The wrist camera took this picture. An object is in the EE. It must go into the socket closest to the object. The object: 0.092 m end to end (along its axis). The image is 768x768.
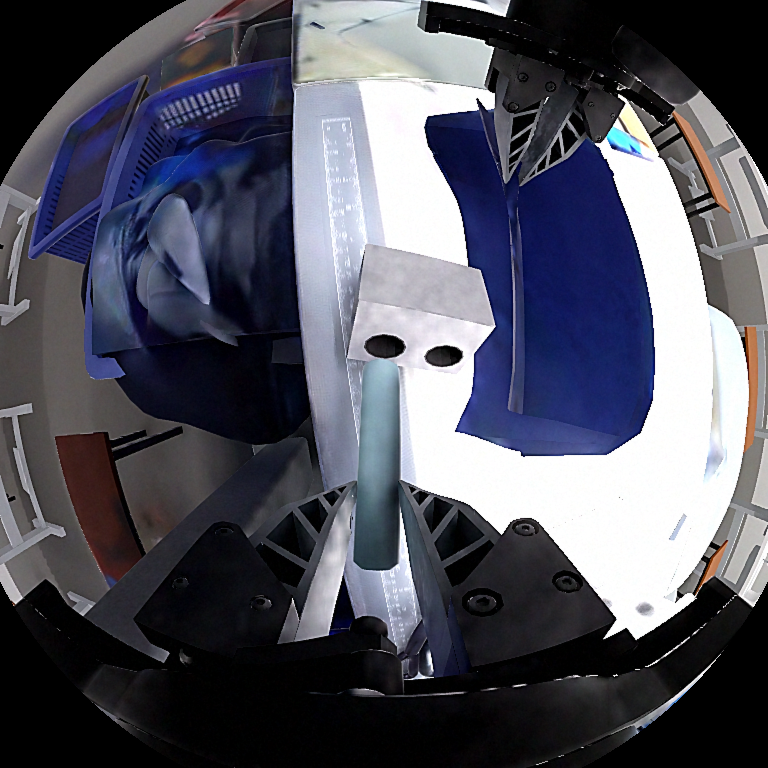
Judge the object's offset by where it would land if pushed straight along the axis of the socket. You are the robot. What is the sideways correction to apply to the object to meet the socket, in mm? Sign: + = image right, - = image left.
+1.5 mm
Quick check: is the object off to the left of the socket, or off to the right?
It's off to the left.
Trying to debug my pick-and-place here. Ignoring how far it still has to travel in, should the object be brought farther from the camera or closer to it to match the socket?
Farther
